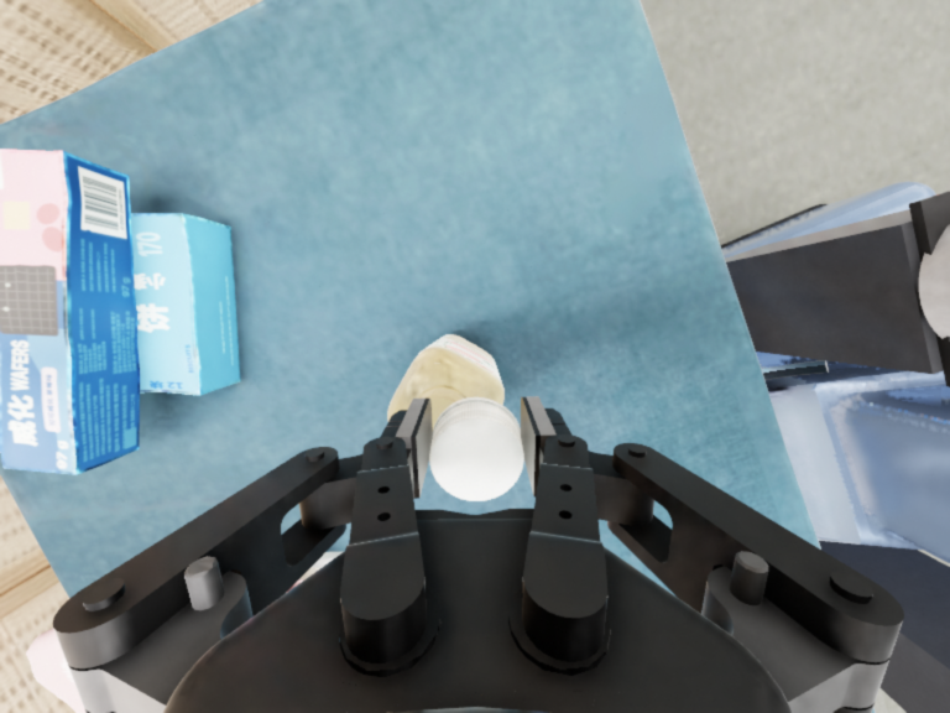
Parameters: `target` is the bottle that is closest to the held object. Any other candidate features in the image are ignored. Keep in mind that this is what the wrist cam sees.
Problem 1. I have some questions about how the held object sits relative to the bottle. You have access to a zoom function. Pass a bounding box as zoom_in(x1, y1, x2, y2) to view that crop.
zoom_in(370, 310, 580, 520)
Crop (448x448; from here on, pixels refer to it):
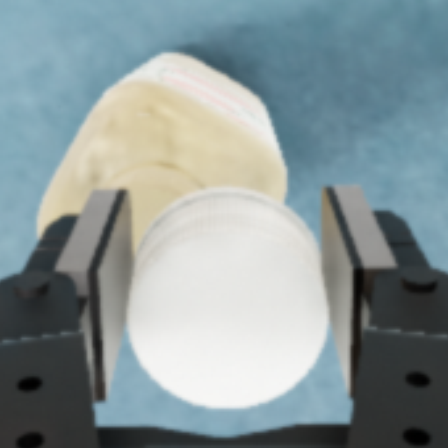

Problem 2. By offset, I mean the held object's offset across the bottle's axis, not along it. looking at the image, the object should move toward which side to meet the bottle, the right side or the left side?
the left side

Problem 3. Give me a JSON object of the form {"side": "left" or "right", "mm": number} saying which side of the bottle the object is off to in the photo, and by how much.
{"side": "right", "mm": 18}

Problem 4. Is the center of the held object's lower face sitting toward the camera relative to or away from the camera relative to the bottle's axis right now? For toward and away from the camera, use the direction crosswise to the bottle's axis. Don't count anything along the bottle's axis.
toward

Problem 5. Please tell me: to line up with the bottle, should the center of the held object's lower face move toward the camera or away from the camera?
away

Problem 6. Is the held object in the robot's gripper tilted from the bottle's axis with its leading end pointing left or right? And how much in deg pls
left, 2°

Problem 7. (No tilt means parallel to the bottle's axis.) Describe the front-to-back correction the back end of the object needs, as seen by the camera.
Leaning toward the camera

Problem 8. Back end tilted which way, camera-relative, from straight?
Away from the camera.
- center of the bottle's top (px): (145, 253)
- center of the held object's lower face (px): (227, 275)
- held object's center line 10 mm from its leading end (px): (227, 299)
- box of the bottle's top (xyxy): [72, 182, 217, 324]
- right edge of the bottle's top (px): (218, 266)
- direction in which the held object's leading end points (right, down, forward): [0.00, -0.25, 0.97]
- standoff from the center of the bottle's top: 15 mm
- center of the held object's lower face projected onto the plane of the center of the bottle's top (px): (227, 253)
